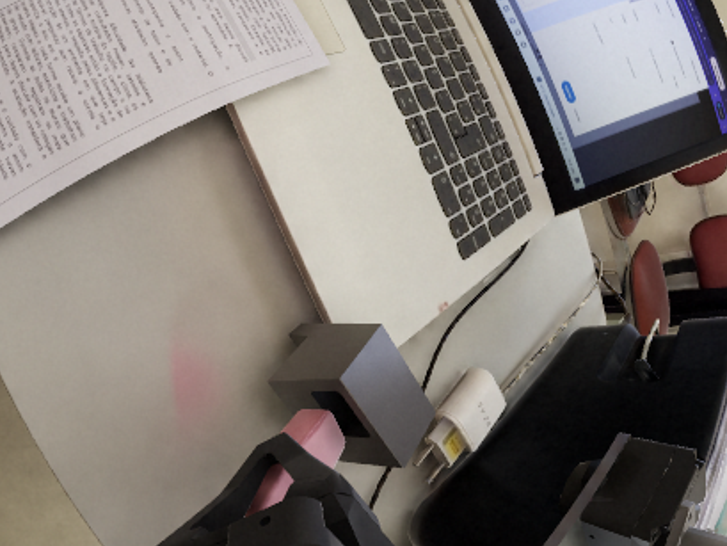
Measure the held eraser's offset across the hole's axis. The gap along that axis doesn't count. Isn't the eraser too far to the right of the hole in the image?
No
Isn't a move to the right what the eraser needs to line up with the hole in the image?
Yes
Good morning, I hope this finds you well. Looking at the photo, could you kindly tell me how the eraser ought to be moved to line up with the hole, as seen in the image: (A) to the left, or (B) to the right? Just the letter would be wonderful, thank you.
B
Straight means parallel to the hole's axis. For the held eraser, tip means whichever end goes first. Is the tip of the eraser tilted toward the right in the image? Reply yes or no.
no
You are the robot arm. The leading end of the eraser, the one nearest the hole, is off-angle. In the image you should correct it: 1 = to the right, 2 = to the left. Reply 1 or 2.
1
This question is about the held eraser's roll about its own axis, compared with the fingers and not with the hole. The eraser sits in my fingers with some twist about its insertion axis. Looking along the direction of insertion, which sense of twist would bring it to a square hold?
Counterclockwise
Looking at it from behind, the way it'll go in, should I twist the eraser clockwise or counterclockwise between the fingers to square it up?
counterclockwise
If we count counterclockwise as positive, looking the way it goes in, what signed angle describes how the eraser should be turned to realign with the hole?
10°
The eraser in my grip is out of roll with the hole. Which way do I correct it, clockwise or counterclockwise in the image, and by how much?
Counterclockwise, by 10°.
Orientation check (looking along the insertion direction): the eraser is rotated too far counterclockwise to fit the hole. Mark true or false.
False
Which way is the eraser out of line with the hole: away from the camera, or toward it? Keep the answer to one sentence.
It is out of line away from the camera.
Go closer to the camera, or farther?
Closer.
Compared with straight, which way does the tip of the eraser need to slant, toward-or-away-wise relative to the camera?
Toward the camera
